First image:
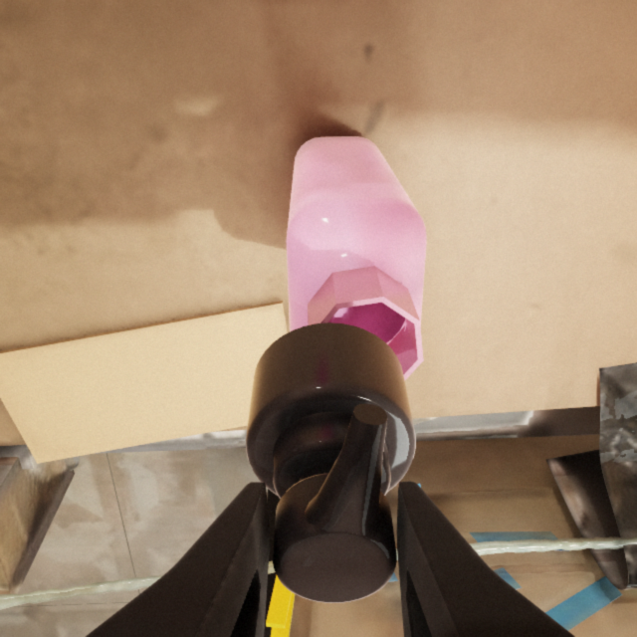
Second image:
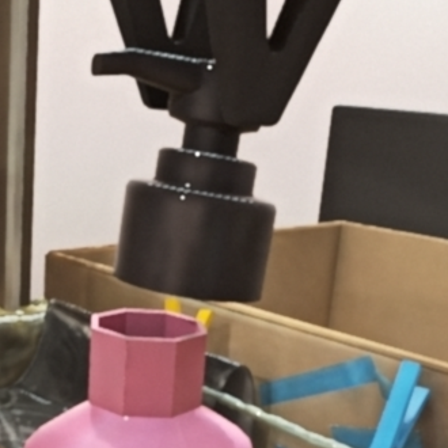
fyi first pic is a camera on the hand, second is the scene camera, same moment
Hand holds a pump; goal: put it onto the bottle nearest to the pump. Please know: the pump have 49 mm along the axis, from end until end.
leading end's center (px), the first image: (328, 385)
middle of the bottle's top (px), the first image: (366, 349)
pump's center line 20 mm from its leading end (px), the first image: (330, 446)
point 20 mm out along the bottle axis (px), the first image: (374, 395)
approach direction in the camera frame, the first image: [-0.02, -0.46, 0.89]
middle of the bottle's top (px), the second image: (149, 324)
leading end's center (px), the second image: (187, 285)
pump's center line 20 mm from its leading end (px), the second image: (201, 200)
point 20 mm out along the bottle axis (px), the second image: (154, 243)
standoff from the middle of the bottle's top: 0.0117 m
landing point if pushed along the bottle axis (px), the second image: (184, 332)
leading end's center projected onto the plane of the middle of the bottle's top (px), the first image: (326, 359)

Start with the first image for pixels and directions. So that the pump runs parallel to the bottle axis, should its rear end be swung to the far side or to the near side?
near side

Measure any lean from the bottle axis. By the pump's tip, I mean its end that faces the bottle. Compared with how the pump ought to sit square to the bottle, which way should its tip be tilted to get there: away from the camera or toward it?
Away from the camera

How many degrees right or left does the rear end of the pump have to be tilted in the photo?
2° right.

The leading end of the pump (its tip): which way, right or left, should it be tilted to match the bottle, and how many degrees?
Left, 2°

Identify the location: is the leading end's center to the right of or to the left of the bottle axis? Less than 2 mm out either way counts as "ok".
left

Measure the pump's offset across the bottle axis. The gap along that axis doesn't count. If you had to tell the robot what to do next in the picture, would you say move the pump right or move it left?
I'd say move it right.

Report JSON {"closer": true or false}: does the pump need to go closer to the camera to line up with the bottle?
{"closer": true}

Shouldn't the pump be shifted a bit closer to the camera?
Yes

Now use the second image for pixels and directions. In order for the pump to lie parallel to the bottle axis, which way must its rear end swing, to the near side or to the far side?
near side

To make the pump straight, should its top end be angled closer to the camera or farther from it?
It should be angled closer to the camera.

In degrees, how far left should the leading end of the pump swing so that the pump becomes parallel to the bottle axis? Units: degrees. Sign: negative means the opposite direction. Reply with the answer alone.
-5

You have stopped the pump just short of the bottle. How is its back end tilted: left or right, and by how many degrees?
Right, 5°
